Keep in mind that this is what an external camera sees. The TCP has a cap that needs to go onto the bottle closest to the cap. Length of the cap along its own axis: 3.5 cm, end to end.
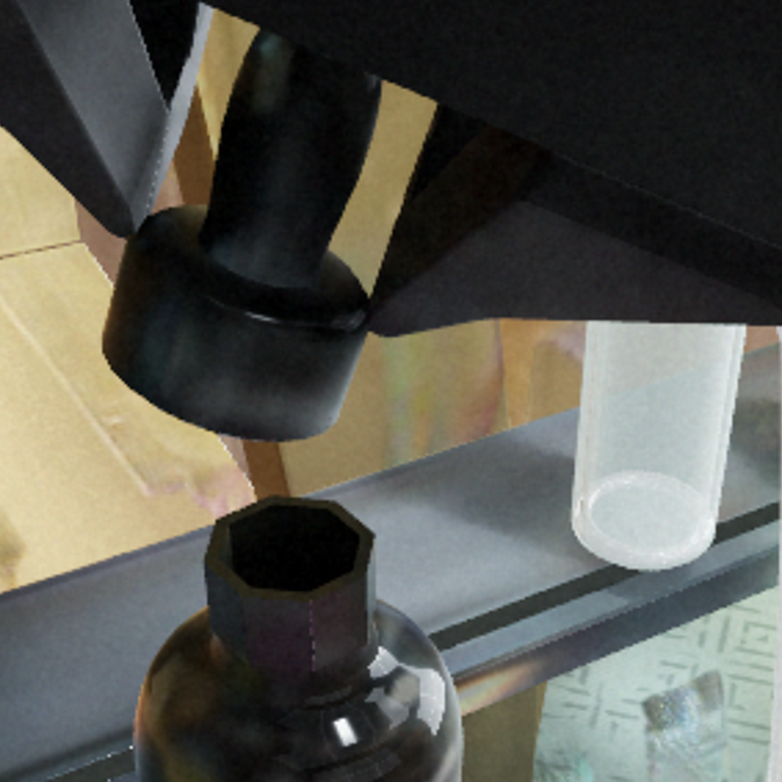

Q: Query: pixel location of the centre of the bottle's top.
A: (290, 547)
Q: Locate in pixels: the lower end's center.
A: (221, 382)
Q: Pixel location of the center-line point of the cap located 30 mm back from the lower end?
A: (314, 77)
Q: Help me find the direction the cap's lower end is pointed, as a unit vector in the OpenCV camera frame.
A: [-0.40, 0.75, 0.53]
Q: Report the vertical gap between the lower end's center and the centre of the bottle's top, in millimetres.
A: 20 mm
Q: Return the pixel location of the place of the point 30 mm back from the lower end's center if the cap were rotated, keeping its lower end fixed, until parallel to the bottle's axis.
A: (194, 70)
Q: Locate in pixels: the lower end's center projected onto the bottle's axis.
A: (280, 381)
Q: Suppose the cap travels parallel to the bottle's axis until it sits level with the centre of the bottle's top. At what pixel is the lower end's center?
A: (235, 548)
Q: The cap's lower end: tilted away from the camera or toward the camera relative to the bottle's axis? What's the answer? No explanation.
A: toward
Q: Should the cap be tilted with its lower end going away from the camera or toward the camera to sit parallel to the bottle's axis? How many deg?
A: away, 5 degrees
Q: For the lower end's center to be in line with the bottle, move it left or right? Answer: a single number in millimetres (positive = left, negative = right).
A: -5
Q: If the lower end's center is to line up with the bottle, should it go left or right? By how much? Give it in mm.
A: right, 5 mm
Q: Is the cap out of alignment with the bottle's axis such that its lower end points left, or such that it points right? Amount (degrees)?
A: left, 19 degrees
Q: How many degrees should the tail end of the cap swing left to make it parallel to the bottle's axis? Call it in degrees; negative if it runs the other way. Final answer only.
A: 19
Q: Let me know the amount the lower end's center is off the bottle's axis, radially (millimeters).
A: 5 mm
